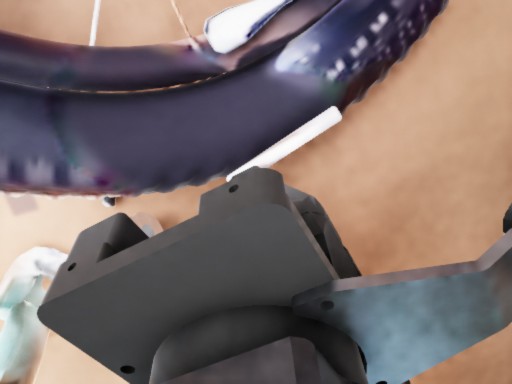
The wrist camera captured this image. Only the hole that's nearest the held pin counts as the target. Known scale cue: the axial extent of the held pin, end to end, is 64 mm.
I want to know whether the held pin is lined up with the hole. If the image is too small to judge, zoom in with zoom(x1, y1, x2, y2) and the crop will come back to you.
zoom(100, 130, 290, 320)
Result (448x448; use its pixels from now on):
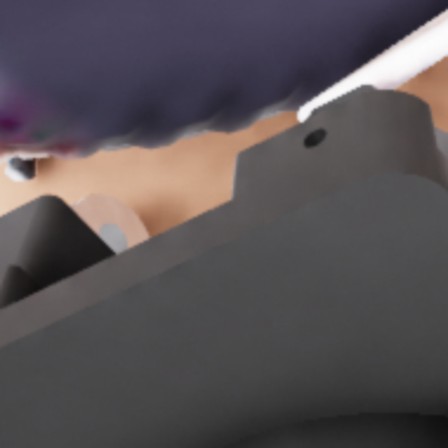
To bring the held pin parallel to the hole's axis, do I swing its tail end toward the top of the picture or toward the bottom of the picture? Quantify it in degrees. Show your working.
Leading end at (306, 124)
30 mm back along its center line: (418, 51)
If it were straight, that would be at (418, 57)
The difference has a component of 5.1 px toward the top of the picture
At about 4.94 px/mm, that's 5.1 / 4.94 = 1.0 mm
Its tail end leans asin(1.0 / 30) = 2° that way, so its leading end points toward the bottom of the picture
Final answer: 2° down
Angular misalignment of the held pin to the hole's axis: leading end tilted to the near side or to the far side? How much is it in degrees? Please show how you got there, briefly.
If it were straight, the held pin would be seen about 62° from end-on
It's seen about 65° from end-on
Its tail end leans 65 - 62 = 3° to the far side, so its leading end points to the near side
Final answer: 3° to the near side
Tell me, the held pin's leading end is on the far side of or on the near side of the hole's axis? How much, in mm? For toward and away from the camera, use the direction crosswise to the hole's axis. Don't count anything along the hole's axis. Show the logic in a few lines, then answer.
Leading end at (306, 124), hole at (113, 240)
Gap along the axis ≈ 65.7 mm
Pushed straight in, it lands at (106, 244)
Its miss has a component of 8.6 px to the near side
Scale that way ≈ 2.82 px/mm
Offset = 8.6 / 2.82 = 3.0 mm
Final answer: 3.0 mm to the near side
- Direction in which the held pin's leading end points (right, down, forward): [-0.79, 0.49, 0.38]
